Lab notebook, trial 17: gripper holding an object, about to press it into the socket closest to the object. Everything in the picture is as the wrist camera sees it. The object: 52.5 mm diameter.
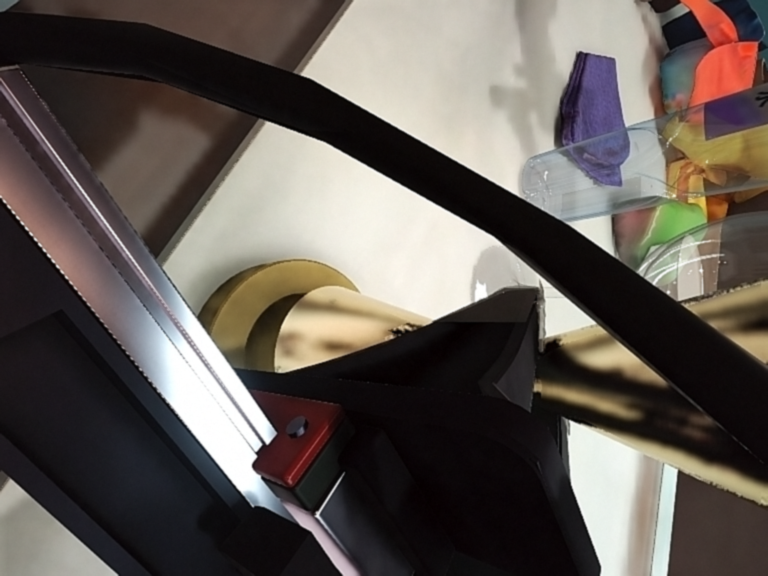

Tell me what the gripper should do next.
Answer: Swing the object's tail end 2.9 degrees toward the bottom of the picture and 5.4 degrees toward the viewer, pivoting on its leading end. Shift the object 2.0 mm toward the bottom of the picture and 1.8 mm away from the viewer. Then guide it straight in.
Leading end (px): (334, 354)
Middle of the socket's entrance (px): (304, 354)
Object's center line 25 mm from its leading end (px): (383, 358)
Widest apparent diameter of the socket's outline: 127 px
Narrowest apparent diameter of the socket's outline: 108 px
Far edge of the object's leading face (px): (381, 363)
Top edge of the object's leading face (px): (345, 288)
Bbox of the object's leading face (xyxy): [274, 286, 381, 426]
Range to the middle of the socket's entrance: 17.5 cm
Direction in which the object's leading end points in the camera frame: [-0.74, 0.06, 0.67]
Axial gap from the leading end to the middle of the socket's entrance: 24.6 mm
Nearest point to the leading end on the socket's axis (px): (337, 360)
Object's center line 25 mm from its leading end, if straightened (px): (377, 361)
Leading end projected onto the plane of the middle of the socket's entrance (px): (302, 349)
